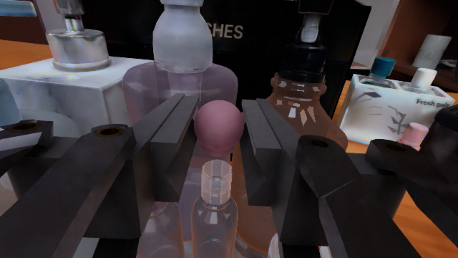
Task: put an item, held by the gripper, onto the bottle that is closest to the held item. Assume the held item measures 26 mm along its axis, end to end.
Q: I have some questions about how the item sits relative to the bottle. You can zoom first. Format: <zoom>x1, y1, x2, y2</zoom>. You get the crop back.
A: <zoom>160, 80, 290, 210</zoom>
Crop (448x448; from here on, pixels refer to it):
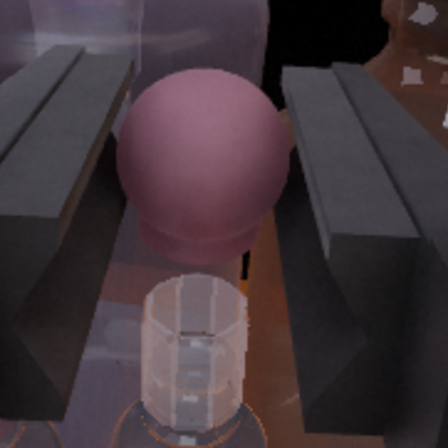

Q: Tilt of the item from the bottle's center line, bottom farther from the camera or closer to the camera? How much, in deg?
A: Farther, 4°

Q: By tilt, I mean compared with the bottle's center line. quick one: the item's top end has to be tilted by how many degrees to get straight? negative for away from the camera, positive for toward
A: -4°

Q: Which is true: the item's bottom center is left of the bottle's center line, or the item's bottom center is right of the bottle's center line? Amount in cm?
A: 0.0 cm

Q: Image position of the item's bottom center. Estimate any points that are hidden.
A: [199, 224]

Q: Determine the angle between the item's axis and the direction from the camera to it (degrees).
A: 51°

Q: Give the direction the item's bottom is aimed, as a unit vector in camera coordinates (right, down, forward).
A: [-0.08, 0.82, 0.56]

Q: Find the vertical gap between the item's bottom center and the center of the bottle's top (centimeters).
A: 1.6 cm

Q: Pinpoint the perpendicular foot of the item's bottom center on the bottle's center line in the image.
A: [200, 224]

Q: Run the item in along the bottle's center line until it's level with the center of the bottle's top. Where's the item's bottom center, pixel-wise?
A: [195, 305]
